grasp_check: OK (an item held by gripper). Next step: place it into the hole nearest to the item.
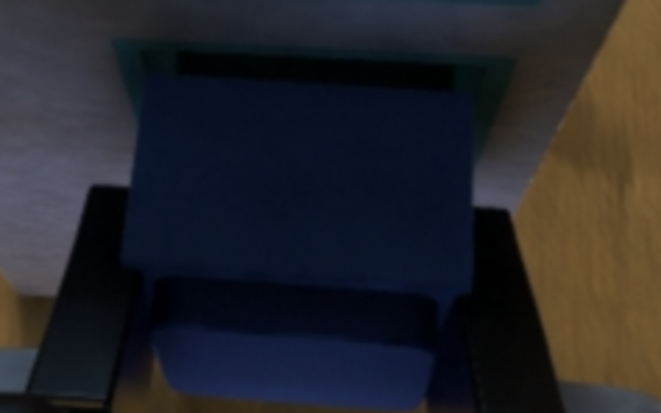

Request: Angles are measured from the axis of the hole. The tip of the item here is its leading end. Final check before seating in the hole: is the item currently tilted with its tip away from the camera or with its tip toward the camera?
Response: It is tilted with its tip 4.7° away from the camera.
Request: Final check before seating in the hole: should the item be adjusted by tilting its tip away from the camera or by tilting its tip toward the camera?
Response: It should be adjusted by tilting its tip 4.7° toward the camera.
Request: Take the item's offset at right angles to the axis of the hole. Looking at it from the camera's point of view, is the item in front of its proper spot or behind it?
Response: behind
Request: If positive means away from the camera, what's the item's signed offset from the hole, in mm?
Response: +2 mm
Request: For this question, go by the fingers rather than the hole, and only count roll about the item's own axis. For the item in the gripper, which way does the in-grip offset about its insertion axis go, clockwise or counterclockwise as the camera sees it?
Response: counterclockwise
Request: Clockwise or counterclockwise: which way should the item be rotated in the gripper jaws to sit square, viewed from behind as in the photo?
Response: Clockwise
